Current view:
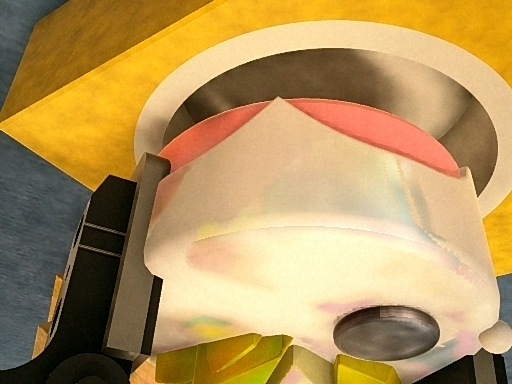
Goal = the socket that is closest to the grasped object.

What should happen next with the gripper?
Tilt the grasped object's tail end 2.7 degrees further from the camera, pivoting on its leading end. Shift the grasped object 5.2 mm to the right and 1.6 mm nearer to the camera. Then slide it straight in.

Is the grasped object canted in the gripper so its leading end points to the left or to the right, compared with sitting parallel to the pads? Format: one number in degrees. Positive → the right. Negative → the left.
0.1

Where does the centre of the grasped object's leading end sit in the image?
(300, 208)

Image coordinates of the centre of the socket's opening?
(324, 173)

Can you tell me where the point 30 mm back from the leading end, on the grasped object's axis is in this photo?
(302, 339)

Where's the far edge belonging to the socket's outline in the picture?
(322, 253)

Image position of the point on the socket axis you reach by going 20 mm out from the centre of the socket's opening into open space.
(325, 252)

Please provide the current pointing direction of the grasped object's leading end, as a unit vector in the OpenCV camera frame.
[0.03, -0.79, 0.61]

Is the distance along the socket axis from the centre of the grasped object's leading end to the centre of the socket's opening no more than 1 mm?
no

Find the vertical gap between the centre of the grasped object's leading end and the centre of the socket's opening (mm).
8.4 mm

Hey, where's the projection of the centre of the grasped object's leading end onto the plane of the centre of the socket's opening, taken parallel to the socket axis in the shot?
(301, 177)

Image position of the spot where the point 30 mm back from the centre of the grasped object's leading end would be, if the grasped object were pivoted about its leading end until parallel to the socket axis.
(298, 342)

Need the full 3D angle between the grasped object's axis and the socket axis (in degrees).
3.0 degrees
